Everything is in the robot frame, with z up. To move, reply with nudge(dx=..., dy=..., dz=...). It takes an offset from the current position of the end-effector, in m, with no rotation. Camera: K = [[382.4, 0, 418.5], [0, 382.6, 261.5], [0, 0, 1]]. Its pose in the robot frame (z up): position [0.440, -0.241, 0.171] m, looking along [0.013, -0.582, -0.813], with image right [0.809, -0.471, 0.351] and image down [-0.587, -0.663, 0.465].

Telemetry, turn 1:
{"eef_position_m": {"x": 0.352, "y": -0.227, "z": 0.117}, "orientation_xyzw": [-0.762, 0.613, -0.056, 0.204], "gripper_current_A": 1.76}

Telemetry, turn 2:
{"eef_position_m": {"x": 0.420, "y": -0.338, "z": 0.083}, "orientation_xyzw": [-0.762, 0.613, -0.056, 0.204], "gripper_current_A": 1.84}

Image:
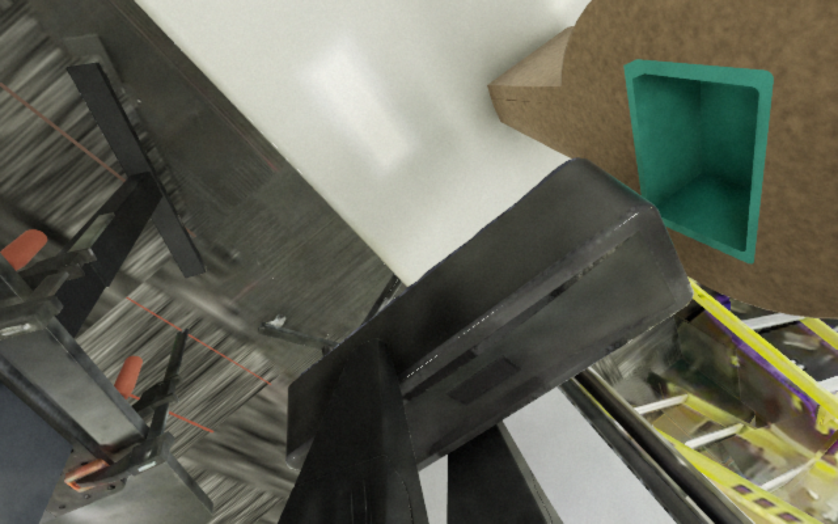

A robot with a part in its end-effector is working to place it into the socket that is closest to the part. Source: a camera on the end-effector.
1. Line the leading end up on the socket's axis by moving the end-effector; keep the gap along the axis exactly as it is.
nudge(dx=0.000, dy=0.009, dz=0.001)

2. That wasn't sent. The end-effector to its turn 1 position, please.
nudge(dx=-0.068, dy=0.111, dz=0.034)

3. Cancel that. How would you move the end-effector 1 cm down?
nudge(dx=0.000, dy=0.000, dz=-0.010)
